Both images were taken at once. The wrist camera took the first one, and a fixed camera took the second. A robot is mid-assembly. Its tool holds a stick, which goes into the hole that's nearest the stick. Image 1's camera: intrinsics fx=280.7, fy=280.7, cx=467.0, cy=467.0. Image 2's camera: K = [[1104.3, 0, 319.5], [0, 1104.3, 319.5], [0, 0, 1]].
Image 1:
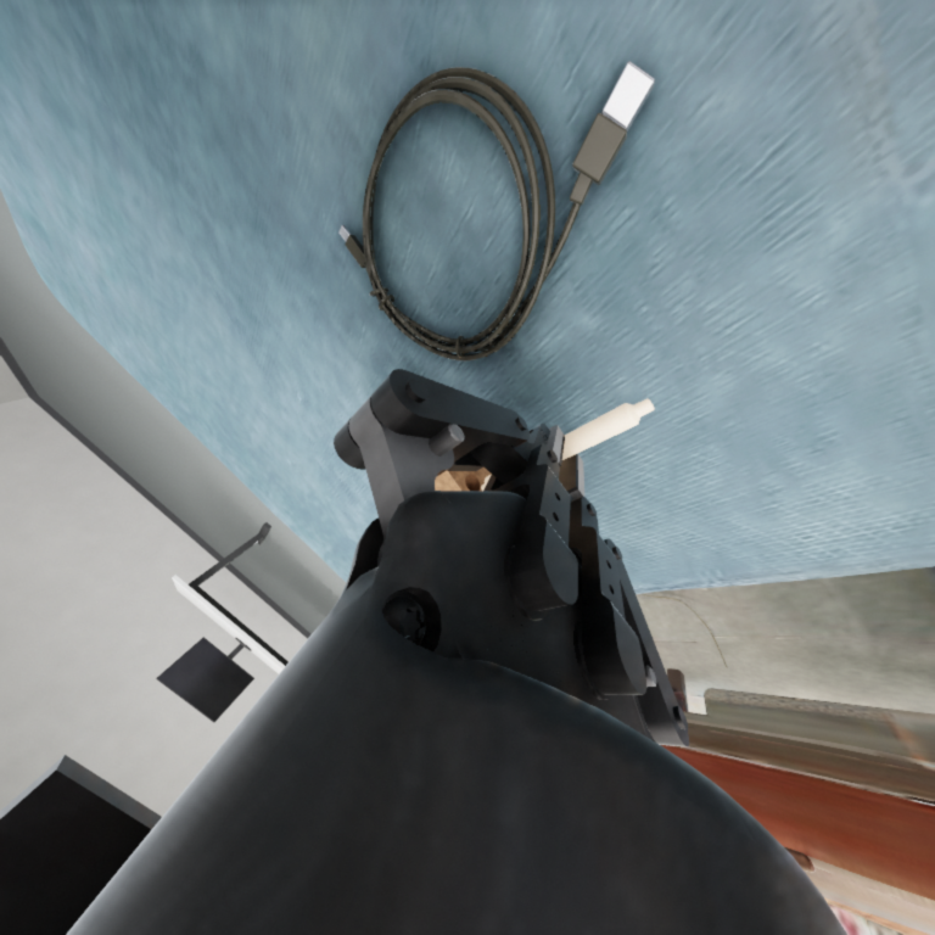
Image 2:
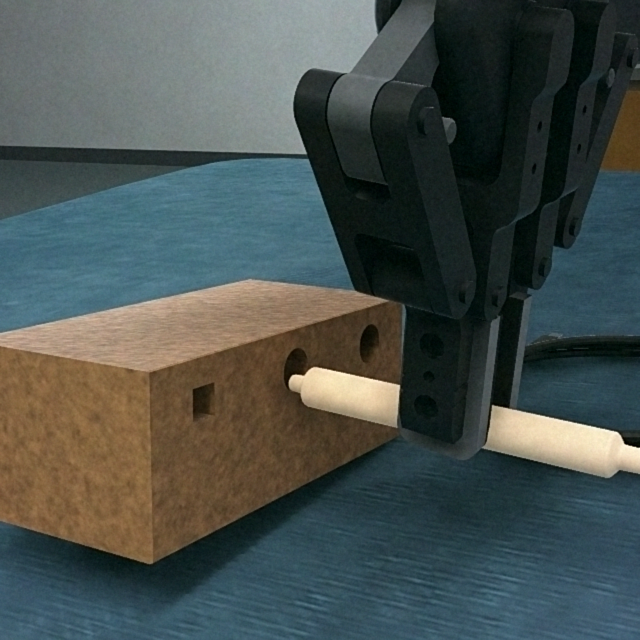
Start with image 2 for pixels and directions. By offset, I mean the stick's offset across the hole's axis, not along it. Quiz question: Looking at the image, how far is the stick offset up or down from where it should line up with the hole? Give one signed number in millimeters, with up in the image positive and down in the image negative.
-4 mm
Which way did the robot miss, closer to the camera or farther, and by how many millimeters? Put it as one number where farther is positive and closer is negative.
-6 mm
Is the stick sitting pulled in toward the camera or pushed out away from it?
Pulled in toward the camera, 6 mm.
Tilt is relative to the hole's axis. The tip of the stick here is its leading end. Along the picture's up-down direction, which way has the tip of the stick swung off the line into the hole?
Upward
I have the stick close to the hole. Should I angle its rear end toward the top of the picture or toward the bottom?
Top
